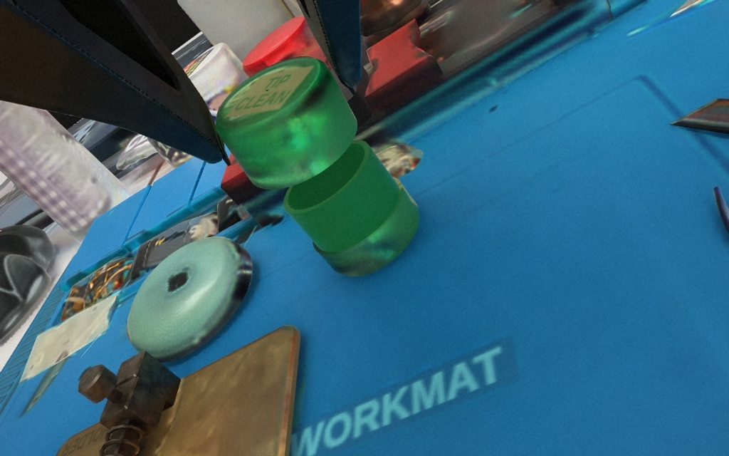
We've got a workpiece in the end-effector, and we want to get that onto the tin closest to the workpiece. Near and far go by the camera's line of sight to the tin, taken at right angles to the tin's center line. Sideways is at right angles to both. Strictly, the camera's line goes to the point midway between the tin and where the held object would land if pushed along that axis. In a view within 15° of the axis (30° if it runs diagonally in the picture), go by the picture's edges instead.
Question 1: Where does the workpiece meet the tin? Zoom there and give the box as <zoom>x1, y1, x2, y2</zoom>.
<zoom>240, 60, 420, 240</zoom>
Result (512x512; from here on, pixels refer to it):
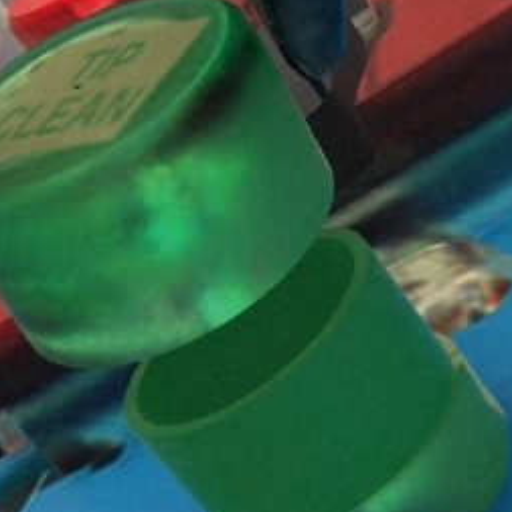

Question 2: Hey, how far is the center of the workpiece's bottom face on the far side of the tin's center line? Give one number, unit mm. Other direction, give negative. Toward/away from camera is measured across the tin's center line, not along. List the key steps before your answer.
Leading end at (176, 248), tin at (243, 329)
Gap along the axis ≈ 8.8 mm
Pushed straight on, it lands at (236, 322)
Its miss has a component of 9.3 px away from the camera
Scale that way ≈ 4.42 px/mm
Offset = 9.3 / 4.42 = 2.1 mm
Answer: 2.1

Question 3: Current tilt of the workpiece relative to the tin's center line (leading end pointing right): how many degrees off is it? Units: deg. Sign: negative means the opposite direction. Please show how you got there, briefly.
Leading end at (176, 248)
10 mm back along its center line: (119, 156)
If it were straight, that would be at (104, 159)
The difference has a component of 14.1 px right
At about 12.04 px/mm, that's 14.1 / 12.04 = 1.2 mm
Its rear end leans asin(1.2 / 10) = 7° that way, so its leading end points left
Answer: -7

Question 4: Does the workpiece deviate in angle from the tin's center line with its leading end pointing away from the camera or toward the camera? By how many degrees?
Away, 8°

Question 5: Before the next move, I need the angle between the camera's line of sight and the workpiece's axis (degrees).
62°

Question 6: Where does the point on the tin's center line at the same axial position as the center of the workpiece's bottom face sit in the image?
(182, 254)
